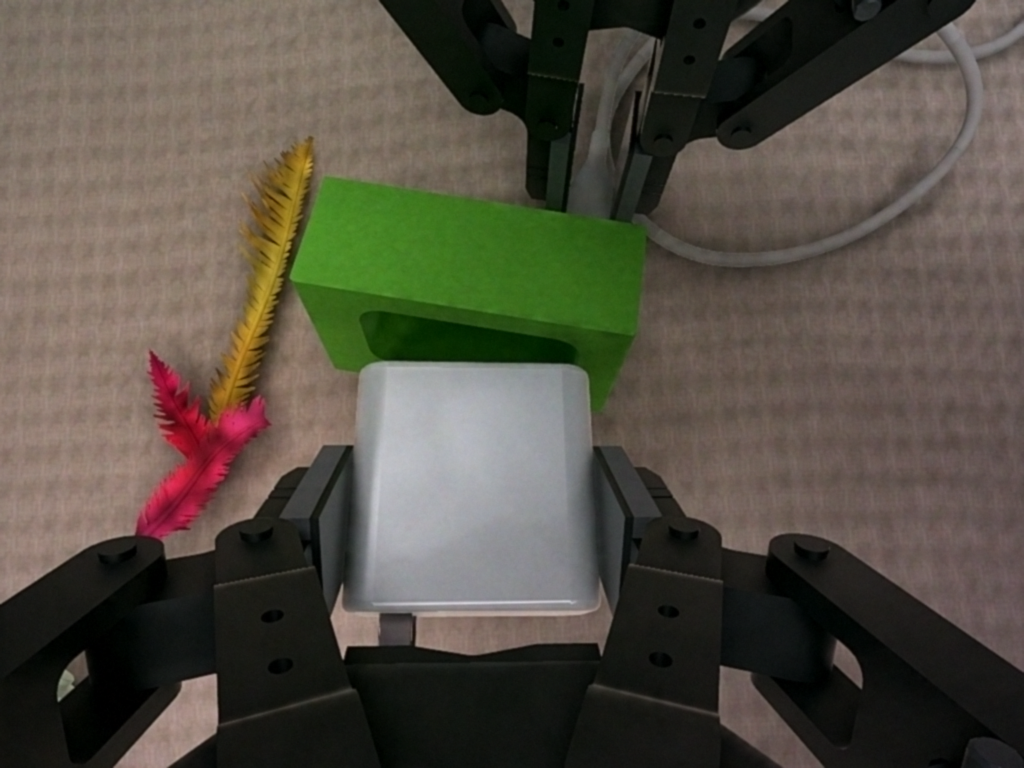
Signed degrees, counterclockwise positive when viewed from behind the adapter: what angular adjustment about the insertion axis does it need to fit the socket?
+2

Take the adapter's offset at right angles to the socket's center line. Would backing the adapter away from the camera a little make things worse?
No

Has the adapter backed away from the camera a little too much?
No

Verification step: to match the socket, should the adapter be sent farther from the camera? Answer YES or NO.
YES

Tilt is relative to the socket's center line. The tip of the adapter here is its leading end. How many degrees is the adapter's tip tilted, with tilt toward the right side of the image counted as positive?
-10°

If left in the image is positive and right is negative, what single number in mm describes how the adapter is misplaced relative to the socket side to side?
-3 mm

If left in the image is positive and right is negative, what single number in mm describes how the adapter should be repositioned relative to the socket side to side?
+3 mm

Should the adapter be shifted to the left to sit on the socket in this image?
Yes
